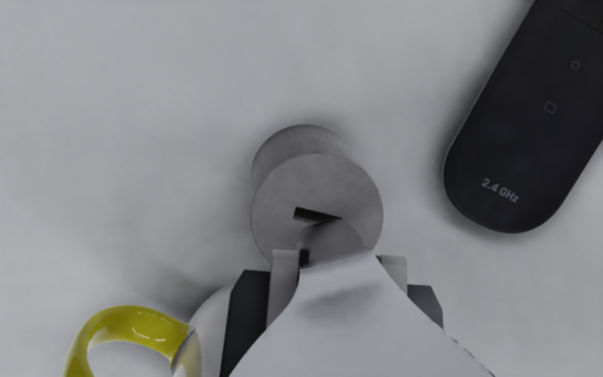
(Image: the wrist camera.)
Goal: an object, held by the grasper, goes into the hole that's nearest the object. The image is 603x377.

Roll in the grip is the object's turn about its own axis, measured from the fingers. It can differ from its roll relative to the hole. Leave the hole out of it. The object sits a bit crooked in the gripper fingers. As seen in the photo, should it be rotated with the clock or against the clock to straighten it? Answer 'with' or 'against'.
with
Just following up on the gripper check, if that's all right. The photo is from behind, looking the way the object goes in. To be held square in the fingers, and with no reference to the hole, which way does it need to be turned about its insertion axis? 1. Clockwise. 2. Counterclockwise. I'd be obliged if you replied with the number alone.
1
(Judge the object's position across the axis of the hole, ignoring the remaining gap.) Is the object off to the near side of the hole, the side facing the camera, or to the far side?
far
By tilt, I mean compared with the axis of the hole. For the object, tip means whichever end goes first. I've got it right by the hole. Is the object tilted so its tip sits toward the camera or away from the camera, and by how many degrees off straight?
Tip away from the camera, 14°
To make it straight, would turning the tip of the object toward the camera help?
Yes
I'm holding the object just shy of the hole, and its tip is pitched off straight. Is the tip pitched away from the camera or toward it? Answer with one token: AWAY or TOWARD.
AWAY
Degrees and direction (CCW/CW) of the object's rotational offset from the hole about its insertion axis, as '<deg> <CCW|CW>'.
29 CCW
